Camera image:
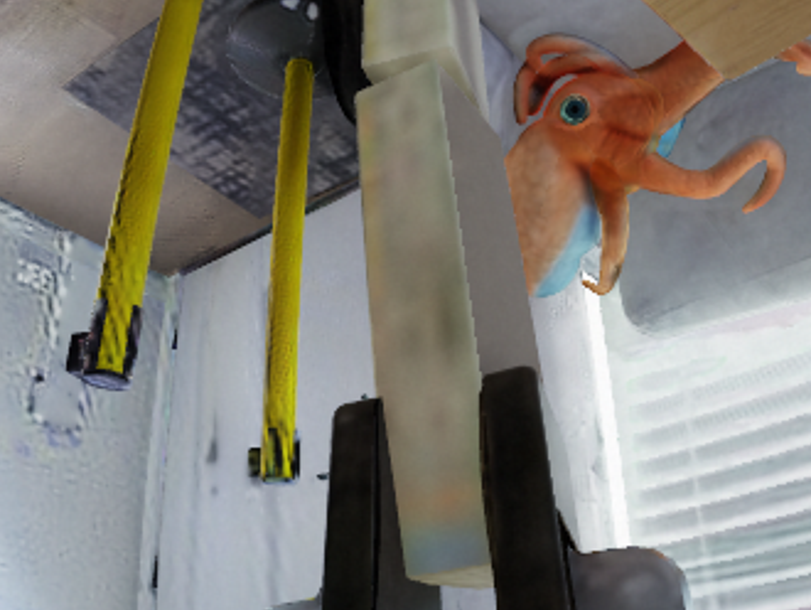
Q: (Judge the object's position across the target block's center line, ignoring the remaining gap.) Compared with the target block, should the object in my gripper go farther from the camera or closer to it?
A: It should go closer to the camera.

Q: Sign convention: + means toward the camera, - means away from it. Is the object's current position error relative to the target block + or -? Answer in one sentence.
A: The error is -.

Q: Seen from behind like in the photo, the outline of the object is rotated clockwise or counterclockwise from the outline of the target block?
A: counterclockwise

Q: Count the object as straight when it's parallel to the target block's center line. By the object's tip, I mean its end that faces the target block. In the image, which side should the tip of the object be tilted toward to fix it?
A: Right

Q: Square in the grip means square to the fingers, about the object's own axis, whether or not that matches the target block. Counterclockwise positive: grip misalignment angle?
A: +11°
